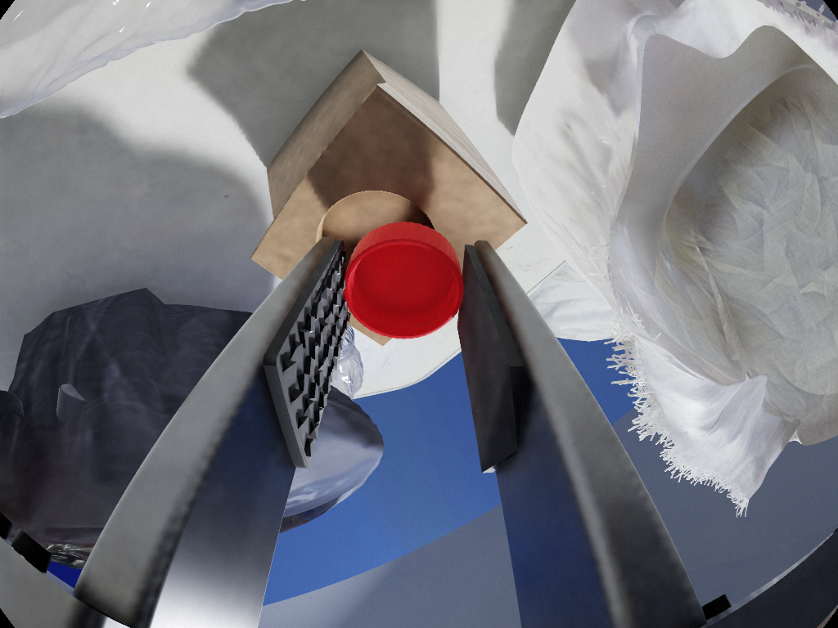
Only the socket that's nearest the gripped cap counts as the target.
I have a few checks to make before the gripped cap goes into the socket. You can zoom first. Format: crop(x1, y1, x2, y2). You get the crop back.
crop(230, 80, 590, 440)
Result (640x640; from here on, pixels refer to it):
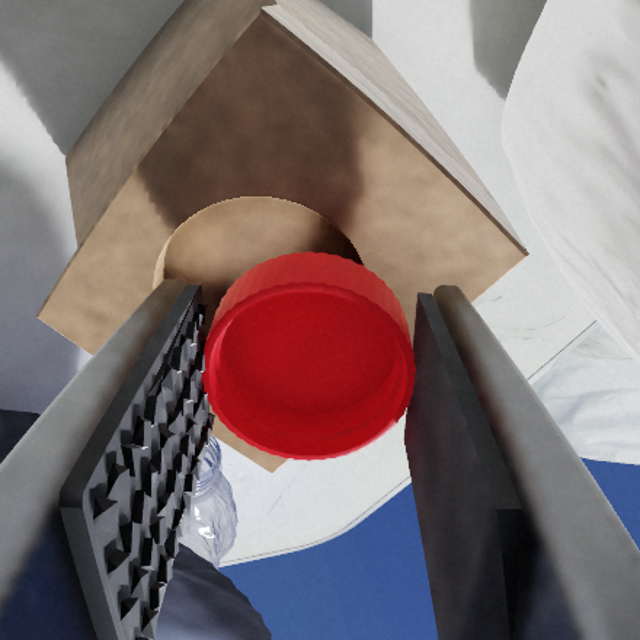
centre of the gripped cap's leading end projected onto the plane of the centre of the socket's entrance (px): (312, 317)
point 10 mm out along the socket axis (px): (251, 331)
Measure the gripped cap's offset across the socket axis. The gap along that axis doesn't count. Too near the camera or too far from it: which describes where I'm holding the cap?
Too far from it.
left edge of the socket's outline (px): (153, 283)
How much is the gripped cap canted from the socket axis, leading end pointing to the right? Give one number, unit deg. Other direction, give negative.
-1
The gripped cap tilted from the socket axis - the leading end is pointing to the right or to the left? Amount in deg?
left, 1°
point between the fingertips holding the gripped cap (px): (308, 364)
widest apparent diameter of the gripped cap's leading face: 195 px
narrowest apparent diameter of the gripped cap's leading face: 167 px
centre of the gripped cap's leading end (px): (310, 339)
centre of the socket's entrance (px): (259, 300)
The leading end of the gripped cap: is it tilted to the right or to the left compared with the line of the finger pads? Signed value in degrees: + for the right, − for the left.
0
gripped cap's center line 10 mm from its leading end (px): (308, 375)
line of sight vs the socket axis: 29°
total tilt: 1°
